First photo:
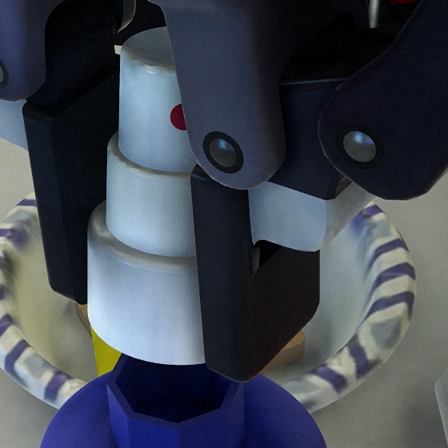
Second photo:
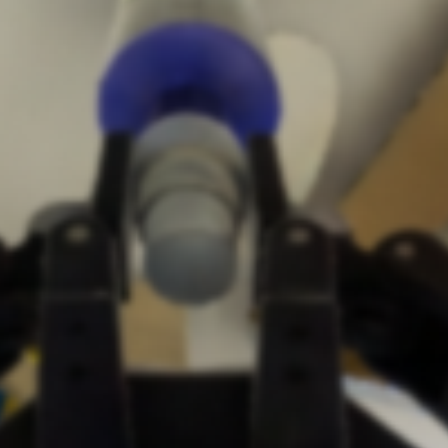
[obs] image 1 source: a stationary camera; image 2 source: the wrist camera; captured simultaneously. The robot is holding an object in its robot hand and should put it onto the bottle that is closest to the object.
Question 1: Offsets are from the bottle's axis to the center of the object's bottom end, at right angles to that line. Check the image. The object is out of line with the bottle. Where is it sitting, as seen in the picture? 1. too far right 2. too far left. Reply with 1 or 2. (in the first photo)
1

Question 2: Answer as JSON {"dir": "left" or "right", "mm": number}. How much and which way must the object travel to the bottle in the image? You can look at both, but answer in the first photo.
{"dir": "left", "mm": 0.8}

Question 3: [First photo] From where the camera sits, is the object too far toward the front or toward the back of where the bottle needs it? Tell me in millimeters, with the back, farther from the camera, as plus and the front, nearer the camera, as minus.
+1.6 mm

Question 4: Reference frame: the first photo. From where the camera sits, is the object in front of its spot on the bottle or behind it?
behind

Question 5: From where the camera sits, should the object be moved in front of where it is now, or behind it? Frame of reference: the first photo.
in front

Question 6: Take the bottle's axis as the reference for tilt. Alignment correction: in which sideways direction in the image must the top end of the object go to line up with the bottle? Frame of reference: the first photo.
Left

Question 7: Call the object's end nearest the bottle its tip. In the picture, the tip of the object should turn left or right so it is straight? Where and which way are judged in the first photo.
right

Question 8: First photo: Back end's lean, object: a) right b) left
a

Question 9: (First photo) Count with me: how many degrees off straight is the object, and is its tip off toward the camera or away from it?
8 degrees, toward the camera.

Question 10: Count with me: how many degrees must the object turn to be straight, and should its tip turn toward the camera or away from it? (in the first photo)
8 degrees, away from the camera.
